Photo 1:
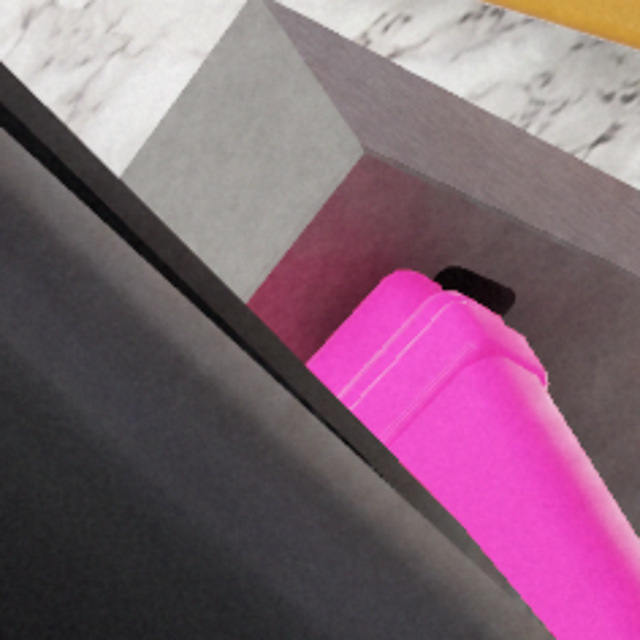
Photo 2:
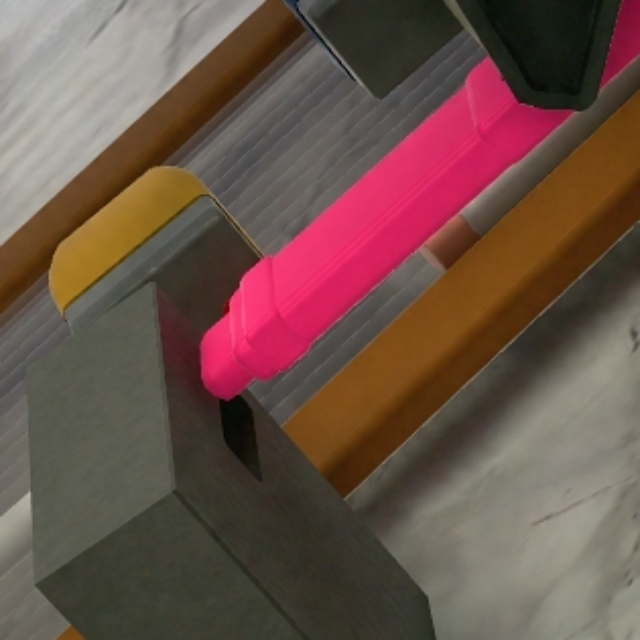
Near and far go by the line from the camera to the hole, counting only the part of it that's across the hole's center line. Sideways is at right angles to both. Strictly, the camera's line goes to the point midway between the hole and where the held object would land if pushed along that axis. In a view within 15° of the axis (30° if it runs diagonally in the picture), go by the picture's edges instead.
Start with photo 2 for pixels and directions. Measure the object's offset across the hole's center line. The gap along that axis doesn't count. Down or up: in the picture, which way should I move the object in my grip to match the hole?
down
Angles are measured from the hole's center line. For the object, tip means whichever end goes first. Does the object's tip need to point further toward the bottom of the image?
No
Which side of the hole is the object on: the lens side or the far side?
the lens side
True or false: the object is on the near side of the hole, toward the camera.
True
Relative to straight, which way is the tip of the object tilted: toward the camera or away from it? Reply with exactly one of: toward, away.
away
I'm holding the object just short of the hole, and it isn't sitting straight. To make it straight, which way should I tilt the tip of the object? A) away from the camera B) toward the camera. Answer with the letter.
B
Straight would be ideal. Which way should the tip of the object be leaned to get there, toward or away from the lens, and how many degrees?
Toward the lens, 2°
